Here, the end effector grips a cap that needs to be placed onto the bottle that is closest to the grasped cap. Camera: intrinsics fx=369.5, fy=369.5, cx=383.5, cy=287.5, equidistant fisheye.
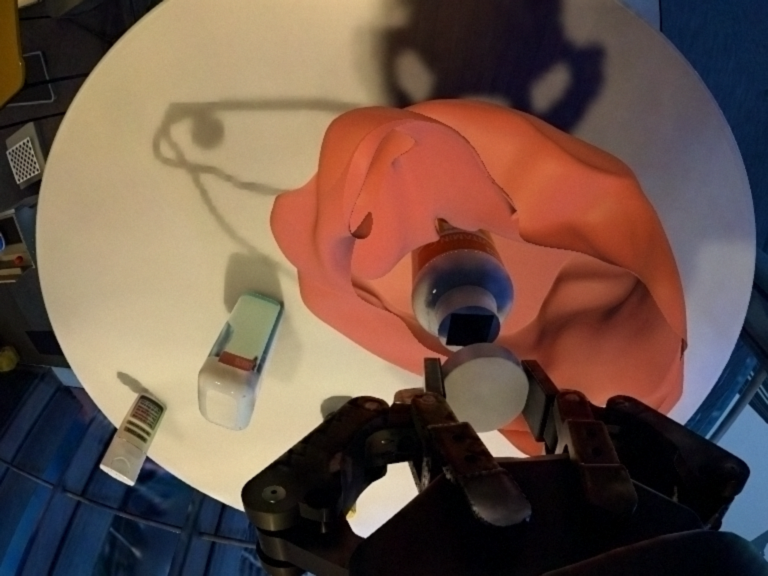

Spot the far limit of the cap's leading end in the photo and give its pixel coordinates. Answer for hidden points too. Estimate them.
(486, 416)
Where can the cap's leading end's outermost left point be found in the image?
(437, 392)
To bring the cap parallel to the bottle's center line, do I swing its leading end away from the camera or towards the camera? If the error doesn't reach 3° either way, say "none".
Towards
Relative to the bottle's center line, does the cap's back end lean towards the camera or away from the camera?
Towards
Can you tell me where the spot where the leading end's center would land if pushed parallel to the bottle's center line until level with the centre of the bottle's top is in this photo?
(472, 340)
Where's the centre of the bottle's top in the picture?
(469, 330)
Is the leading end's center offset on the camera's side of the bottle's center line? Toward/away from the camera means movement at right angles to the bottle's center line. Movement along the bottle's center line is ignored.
No
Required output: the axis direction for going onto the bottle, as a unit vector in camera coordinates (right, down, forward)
[0.04, -0.57, 0.82]
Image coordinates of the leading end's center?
(480, 382)
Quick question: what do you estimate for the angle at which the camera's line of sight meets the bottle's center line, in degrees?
43°
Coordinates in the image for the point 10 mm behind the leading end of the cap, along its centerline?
(483, 394)
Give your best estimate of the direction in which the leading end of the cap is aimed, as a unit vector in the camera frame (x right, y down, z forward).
[0.08, -0.30, 0.95]
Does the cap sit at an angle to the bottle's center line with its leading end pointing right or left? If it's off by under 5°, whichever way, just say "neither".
neither
